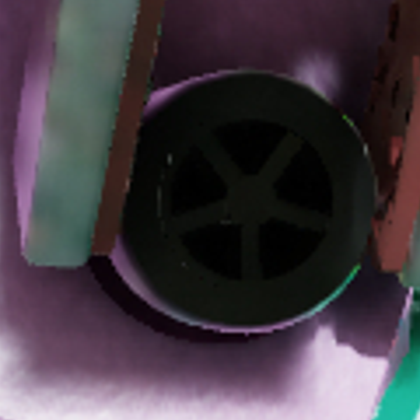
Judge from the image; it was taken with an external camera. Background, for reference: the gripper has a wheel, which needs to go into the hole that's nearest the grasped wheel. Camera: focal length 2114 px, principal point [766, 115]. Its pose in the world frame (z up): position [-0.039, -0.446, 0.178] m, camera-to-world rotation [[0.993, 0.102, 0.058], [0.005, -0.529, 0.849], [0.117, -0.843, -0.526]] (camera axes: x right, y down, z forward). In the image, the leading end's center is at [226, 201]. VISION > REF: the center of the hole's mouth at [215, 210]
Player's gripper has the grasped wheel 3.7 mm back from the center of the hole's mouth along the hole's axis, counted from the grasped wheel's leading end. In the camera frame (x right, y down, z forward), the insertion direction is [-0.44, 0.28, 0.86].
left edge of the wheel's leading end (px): [96, 185]
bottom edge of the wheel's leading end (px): [209, 327]
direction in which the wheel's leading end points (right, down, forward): [-0.44, 0.04, 0.90]
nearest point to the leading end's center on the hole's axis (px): [223, 201]
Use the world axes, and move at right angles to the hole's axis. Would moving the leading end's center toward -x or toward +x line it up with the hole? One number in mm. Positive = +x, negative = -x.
-0.2
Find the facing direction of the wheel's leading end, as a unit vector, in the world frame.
[-0.38, 0.74, -0.56]
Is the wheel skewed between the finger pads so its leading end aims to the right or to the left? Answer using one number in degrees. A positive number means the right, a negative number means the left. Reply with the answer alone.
0
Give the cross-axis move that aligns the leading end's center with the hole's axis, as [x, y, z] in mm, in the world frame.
[-0.2, -0.1, 0.0]
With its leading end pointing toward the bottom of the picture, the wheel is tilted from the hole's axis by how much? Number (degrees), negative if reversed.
-14
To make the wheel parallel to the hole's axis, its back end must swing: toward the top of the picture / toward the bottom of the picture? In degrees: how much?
14° up
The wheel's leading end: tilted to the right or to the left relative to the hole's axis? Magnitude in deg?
1° left
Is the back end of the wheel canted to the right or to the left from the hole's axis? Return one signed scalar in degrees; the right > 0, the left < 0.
1
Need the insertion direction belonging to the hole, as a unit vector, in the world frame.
[-0.35, 0.58, -0.74]
